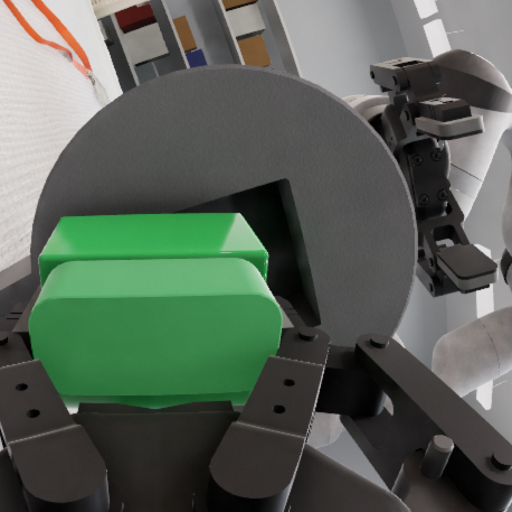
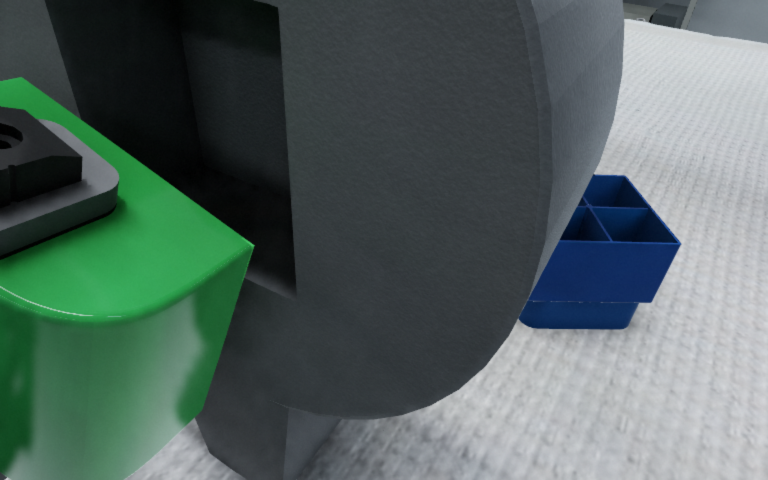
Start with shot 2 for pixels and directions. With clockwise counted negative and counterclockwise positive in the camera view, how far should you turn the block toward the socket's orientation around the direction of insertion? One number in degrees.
+19°
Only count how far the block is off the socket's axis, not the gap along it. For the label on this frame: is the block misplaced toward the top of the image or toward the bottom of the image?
Bottom
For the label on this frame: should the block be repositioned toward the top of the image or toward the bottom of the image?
Top
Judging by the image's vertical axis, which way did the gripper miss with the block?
Down
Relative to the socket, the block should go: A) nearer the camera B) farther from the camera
A
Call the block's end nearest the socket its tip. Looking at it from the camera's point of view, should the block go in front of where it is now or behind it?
front
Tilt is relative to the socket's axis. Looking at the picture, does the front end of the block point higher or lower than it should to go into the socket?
lower
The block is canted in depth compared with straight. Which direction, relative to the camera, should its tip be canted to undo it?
Toward the camera
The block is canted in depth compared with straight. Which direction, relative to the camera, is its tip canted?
Away from the camera
